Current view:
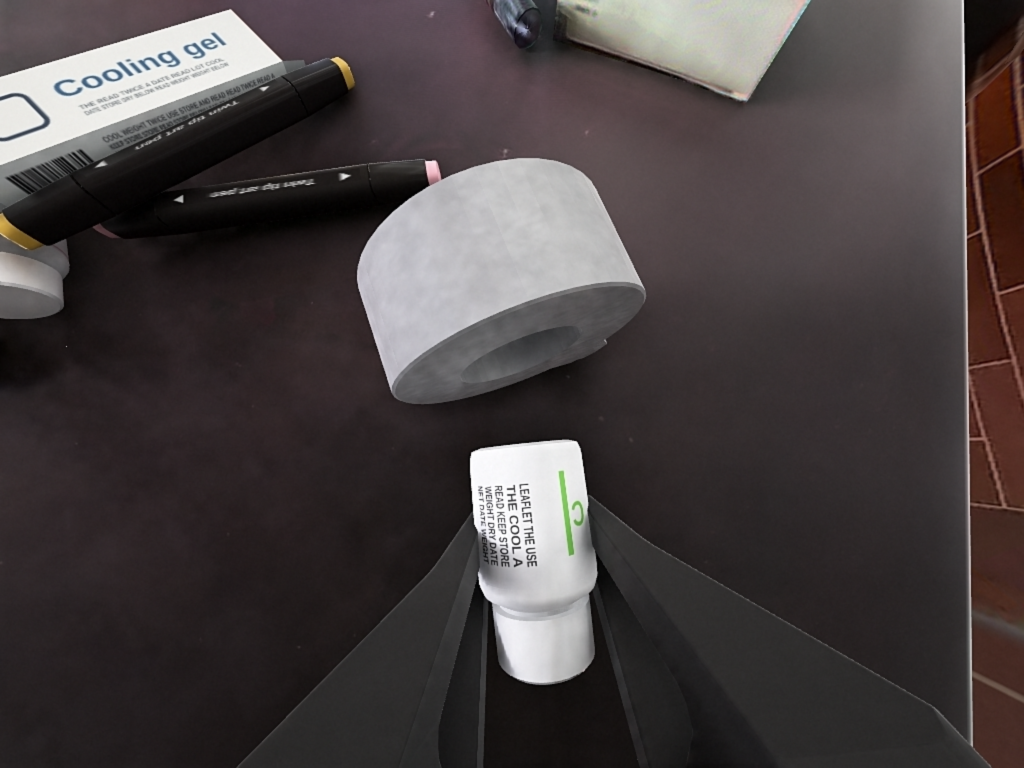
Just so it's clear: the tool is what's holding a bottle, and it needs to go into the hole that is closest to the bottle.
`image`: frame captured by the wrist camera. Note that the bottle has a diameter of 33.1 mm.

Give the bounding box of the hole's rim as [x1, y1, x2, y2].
[459, 326, 581, 382]

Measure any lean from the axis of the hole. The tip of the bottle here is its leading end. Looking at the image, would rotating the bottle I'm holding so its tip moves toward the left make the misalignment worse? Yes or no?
No

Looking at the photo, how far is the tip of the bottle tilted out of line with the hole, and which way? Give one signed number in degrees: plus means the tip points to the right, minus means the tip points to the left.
14.9°

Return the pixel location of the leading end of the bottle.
(523, 444)

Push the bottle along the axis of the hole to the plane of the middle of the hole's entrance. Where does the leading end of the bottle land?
(495, 370)

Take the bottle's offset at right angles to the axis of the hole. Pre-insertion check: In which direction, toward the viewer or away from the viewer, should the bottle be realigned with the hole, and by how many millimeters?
Toward the viewer, 4 mm

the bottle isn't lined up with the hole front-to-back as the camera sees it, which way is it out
back, away from the camera

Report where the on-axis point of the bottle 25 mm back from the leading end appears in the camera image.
(533, 532)

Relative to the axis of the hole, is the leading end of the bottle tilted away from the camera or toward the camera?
away

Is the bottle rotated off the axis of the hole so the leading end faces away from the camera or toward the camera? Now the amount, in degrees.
2.1 degrees away

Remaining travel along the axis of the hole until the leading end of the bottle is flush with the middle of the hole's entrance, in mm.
25 mm

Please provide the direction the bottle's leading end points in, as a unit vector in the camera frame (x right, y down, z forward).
[-0.10, -0.97, 0.20]

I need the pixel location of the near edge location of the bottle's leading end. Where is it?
(521, 443)

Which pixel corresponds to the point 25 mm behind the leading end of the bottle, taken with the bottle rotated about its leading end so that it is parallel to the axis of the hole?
(555, 526)

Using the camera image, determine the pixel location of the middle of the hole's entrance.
(521, 357)
